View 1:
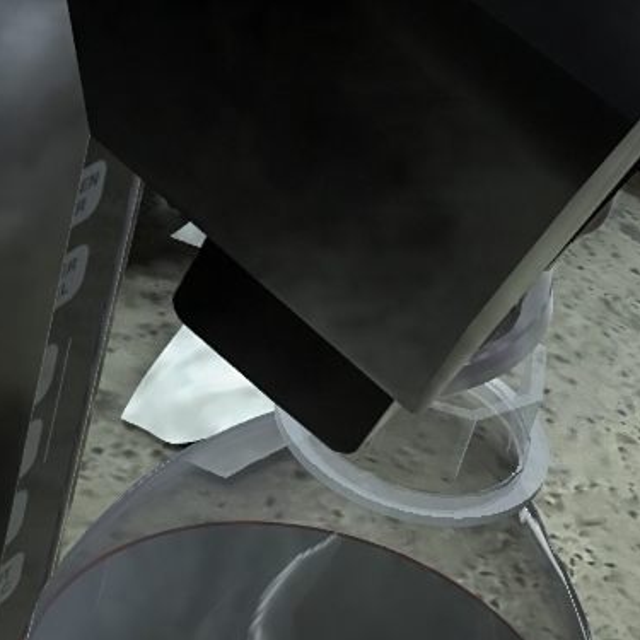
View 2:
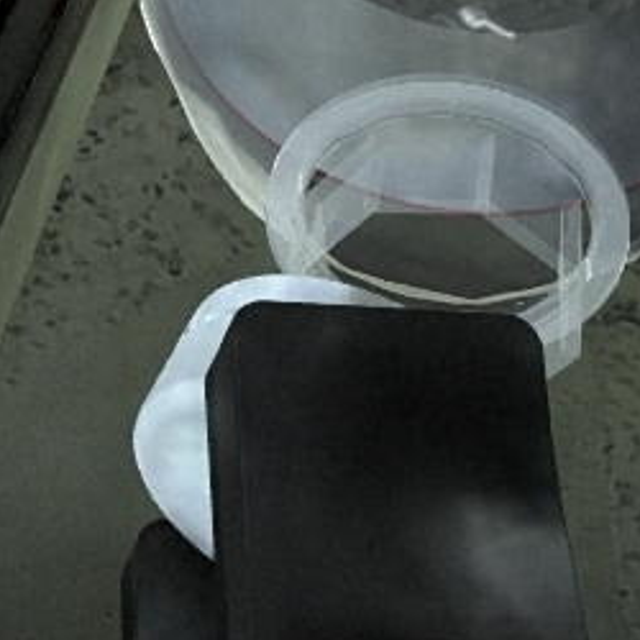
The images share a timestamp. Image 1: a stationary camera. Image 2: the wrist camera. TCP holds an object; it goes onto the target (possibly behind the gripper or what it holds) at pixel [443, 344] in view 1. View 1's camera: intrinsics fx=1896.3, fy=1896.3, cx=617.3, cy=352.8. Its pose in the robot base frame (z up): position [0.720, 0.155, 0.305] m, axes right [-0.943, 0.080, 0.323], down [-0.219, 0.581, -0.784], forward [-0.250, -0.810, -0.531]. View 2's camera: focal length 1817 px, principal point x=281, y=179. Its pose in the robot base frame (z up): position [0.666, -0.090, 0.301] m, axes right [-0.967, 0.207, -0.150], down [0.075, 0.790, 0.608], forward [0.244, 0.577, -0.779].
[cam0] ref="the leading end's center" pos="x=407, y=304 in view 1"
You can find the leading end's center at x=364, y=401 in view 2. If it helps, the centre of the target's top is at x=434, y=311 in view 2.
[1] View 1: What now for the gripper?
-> Swing the object's rear end 16 deg to the right and 11 deg away from the viewer, pivoting on its leading end. Move the object 4.6 mm to the right and 4.2 mm away from the viewer. Then slide it straight on.
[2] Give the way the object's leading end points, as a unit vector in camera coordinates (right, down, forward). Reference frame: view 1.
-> [-0.03, 0.73, 0.68]
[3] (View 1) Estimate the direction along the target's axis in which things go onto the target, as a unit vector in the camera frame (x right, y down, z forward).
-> [-0.32, 0.78, 0.53]
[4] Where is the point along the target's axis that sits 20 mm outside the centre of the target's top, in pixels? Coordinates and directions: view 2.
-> x=409, y=511
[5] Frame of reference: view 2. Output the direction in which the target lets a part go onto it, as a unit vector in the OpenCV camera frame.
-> [0.15, -0.61, 0.78]
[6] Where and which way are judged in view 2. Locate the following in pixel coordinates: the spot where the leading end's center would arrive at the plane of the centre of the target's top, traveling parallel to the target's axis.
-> x=373, y=347
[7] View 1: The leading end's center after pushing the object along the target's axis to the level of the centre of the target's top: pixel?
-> x=391, y=352
